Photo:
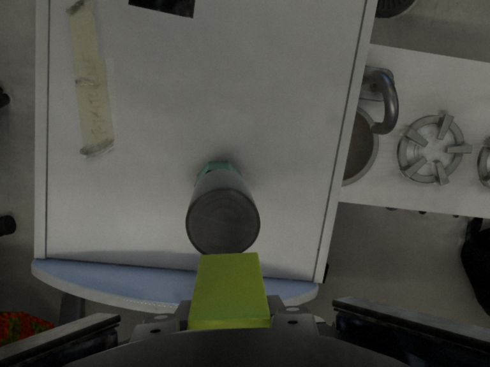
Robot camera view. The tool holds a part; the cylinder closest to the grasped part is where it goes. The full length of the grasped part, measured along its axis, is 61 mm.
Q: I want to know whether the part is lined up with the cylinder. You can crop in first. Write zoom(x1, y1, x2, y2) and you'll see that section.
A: zoom(100, 110, 340, 350)
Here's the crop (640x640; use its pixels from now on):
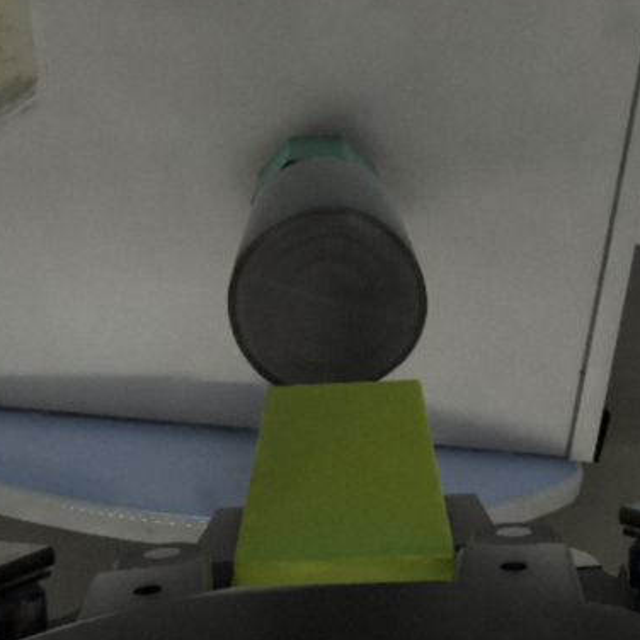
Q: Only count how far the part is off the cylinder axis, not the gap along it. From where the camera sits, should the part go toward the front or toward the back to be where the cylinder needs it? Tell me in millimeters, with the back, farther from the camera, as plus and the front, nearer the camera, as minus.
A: -21 mm
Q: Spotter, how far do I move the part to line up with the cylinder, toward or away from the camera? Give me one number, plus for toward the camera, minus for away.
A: +21 mm
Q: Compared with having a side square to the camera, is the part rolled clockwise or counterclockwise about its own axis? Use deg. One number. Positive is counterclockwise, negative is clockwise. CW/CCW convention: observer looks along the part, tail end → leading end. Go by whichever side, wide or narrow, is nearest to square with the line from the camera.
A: 2
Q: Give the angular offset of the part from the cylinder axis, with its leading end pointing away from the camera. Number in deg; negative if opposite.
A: 2
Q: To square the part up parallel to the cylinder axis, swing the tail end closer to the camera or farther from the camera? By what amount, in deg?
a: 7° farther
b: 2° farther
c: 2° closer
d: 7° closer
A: b
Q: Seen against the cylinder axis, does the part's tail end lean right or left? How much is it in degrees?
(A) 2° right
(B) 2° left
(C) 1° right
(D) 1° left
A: B
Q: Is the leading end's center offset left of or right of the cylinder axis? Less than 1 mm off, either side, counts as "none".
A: Right
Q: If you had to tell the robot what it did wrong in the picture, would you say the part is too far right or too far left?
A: I'd say it's too far right.
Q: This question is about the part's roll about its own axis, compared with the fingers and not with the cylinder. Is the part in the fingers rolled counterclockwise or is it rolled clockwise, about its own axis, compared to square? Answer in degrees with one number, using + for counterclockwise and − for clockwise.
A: 0
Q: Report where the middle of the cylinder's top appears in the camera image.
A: (327, 304)
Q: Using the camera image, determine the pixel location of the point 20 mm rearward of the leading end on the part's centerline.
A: (347, 505)
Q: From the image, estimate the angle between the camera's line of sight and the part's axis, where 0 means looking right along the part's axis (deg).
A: 26
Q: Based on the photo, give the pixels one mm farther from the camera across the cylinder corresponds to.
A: 4.3
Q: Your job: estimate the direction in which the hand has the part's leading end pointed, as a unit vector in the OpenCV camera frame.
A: [-0.04, -0.20, 0.98]
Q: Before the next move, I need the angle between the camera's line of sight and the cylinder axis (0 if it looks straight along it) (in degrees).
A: 20
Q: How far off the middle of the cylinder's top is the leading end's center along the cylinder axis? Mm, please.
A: 29 mm
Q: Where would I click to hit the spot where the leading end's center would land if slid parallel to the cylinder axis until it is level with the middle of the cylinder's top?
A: (342, 390)
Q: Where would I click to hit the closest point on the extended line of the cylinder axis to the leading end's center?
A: (329, 355)
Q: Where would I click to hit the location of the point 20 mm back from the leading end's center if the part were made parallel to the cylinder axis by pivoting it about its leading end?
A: (351, 508)
